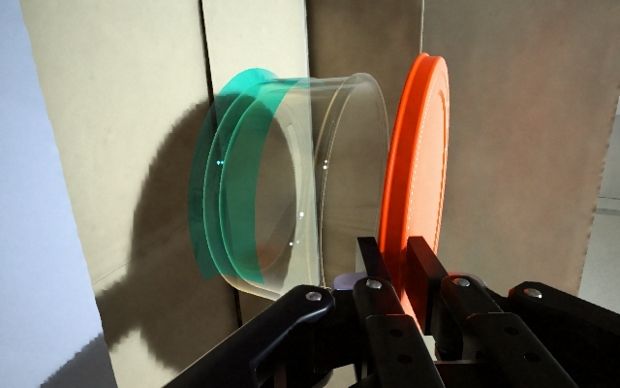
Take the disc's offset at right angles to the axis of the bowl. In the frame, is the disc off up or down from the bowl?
down

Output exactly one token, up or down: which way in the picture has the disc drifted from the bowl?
down

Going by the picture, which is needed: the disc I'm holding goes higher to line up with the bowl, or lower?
higher

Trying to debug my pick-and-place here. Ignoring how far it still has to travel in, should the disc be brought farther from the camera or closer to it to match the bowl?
Farther

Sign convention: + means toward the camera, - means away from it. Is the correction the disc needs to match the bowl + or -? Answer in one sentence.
The correction is -.

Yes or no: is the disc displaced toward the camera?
Yes
